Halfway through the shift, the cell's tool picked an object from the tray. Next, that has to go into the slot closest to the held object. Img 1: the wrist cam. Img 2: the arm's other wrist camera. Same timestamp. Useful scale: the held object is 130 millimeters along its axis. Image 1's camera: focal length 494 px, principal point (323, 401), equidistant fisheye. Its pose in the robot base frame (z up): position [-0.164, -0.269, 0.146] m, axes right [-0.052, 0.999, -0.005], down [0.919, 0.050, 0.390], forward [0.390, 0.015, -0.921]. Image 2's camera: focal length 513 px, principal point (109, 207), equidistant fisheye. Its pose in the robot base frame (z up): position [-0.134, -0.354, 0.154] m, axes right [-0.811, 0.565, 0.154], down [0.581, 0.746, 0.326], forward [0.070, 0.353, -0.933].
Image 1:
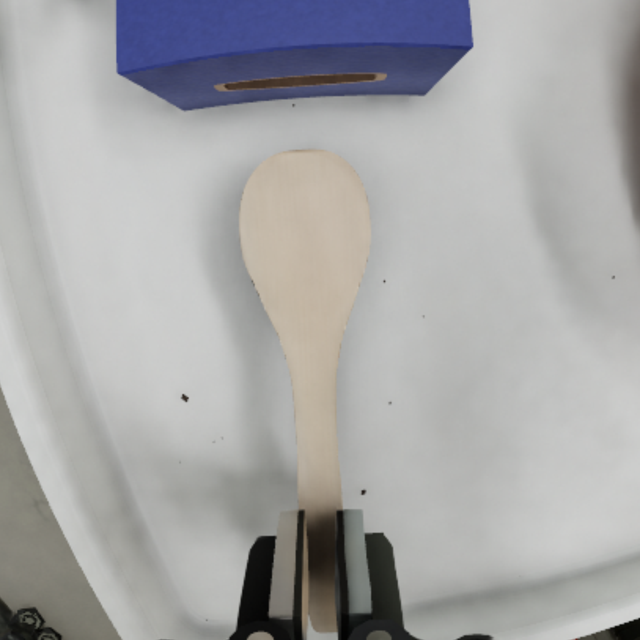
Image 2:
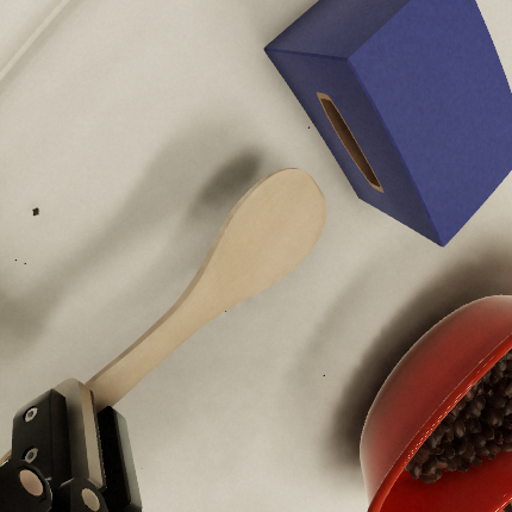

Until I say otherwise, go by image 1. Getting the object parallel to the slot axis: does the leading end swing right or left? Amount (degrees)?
0°

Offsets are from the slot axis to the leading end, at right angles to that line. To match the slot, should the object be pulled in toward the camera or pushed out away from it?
Pushed out

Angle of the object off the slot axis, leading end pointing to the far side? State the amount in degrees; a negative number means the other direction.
7

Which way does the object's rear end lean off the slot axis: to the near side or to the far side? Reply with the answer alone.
Near side
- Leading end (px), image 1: (301, 149)
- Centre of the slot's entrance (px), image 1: (300, 81)
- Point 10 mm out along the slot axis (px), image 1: (302, 120)
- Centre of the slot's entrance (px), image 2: (349, 143)
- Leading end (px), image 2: (316, 184)
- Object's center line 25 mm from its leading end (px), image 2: (258, 244)
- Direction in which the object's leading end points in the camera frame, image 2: [0.72, -0.69, 0.02]
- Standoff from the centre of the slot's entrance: 17.7 mm
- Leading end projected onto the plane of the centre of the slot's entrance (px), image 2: (357, 145)
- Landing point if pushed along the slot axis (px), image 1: (297, 76)
